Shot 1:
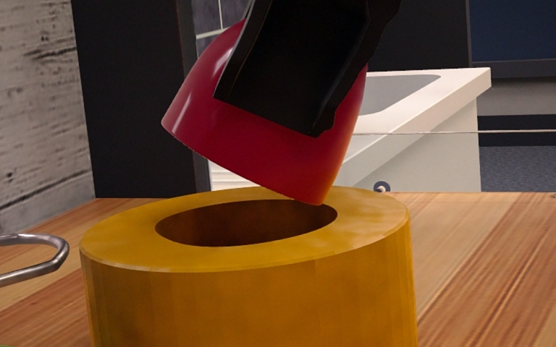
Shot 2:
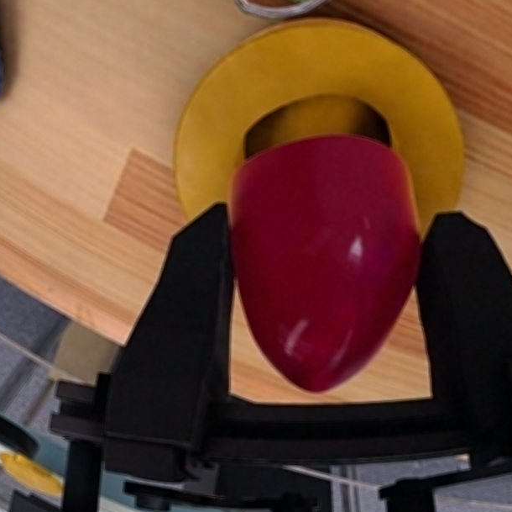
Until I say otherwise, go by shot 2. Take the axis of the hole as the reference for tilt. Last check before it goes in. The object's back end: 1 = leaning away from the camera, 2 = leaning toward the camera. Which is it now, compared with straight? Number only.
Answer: 1
